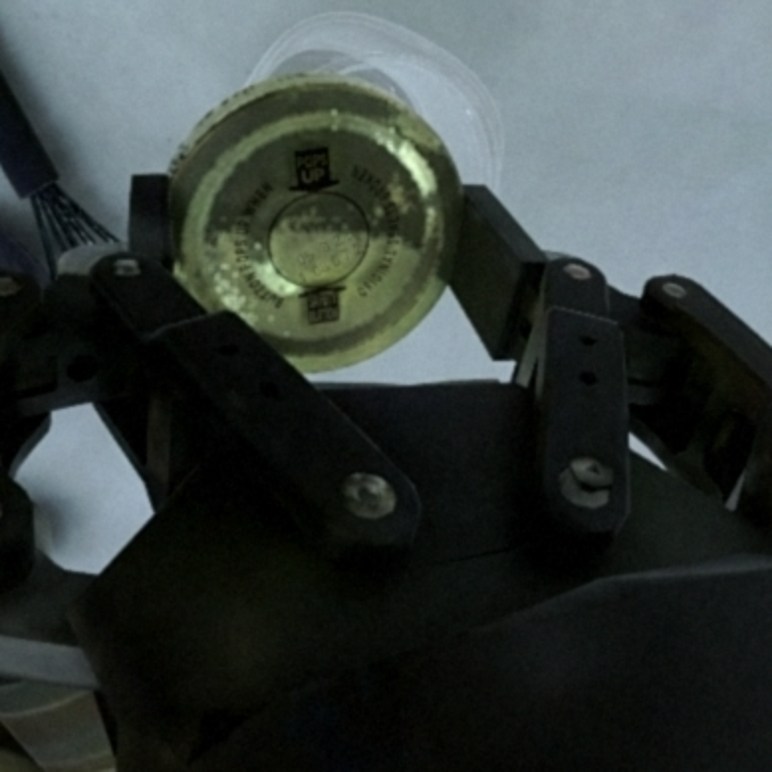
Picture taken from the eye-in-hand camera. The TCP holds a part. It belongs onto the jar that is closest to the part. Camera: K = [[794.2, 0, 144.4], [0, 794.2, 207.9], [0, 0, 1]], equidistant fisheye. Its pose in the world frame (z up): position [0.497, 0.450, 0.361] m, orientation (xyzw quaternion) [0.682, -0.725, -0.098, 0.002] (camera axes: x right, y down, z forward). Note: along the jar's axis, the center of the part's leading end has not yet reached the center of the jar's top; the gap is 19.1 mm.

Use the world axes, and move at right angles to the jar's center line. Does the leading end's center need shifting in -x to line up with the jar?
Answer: No
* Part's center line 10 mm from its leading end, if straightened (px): (311, 229)
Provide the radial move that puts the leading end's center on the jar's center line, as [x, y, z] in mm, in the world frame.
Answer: [5.9, -20.6, 0.0]
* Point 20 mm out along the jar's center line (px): (401, 189)
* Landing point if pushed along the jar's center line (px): (302, 208)
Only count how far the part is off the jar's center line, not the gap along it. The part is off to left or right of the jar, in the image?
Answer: Left
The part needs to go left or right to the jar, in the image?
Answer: Right
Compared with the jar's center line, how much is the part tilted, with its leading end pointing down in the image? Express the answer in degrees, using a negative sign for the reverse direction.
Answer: -13
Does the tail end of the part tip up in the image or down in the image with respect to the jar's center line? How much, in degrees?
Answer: Down, 13 degrees
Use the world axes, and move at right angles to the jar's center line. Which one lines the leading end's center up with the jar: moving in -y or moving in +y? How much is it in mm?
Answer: -y, 21 mm
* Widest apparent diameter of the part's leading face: 300 px
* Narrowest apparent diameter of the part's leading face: 272 px
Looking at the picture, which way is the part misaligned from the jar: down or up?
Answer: Down
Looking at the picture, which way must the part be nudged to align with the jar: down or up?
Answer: Up
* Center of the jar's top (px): (385, 179)
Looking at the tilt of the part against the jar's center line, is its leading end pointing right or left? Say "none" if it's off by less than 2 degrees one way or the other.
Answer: Left
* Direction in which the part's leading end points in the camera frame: [-0.01, -0.37, 0.93]
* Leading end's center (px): (307, 221)
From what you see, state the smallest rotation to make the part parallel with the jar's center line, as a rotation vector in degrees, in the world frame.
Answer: [-7, 14, 0]
